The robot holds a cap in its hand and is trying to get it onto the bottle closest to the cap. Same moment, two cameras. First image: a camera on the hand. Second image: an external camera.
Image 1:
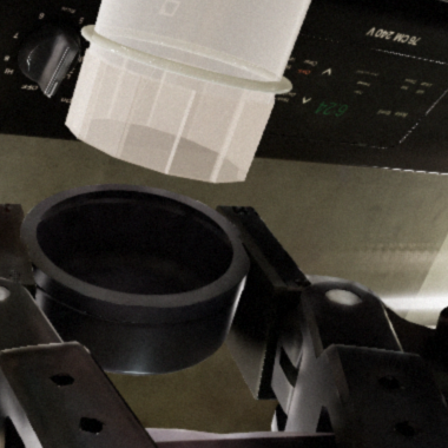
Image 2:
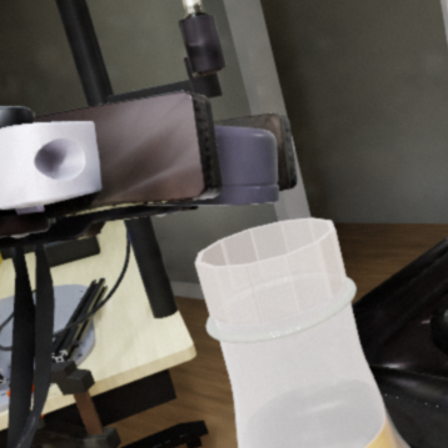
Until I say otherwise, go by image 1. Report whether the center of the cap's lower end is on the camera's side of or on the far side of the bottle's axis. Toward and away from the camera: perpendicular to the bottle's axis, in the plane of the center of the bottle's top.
Camera's side

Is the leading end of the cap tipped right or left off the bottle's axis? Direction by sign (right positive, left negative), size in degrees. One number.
-9

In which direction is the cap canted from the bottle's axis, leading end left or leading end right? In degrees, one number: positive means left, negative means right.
9

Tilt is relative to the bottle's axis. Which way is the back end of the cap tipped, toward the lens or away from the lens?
Away from the lens

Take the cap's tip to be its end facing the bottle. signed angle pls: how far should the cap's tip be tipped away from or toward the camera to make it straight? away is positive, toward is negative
+14°
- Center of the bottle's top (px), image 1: (155, 147)
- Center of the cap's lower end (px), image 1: (133, 237)
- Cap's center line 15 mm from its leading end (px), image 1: (123, 302)
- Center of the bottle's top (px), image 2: (266, 240)
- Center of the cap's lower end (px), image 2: (195, 200)
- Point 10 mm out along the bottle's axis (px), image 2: (256, 203)
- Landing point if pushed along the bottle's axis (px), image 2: (209, 252)
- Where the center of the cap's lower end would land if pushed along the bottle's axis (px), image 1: (157, 167)

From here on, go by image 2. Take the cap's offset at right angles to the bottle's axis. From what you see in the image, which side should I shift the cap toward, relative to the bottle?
The right

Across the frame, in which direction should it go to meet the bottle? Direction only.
right
